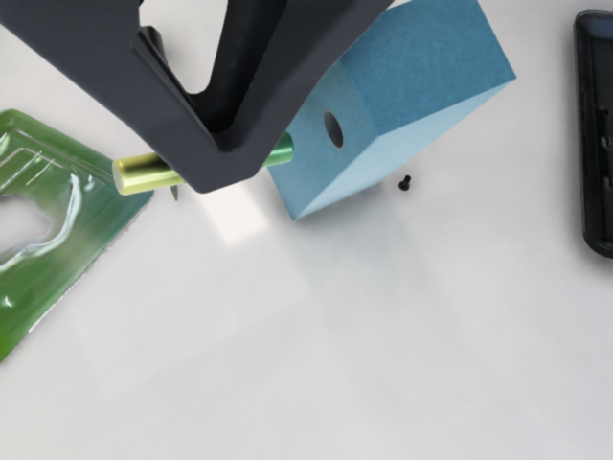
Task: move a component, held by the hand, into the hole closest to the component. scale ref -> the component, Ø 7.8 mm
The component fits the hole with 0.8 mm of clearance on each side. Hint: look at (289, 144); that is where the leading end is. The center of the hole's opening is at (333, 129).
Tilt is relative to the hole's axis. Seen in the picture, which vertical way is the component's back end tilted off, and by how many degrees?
Up, 10°
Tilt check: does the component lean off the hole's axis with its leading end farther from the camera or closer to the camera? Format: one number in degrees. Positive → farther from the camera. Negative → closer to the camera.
11
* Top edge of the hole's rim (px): (326, 111)
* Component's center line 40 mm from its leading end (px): (124, 176)
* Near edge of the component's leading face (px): (297, 142)
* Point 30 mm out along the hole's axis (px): (221, 175)
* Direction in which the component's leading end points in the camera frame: [0.86, -0.23, 0.46]
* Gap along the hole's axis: 1.2 cm
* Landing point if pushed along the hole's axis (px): (332, 127)
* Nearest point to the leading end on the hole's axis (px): (290, 147)
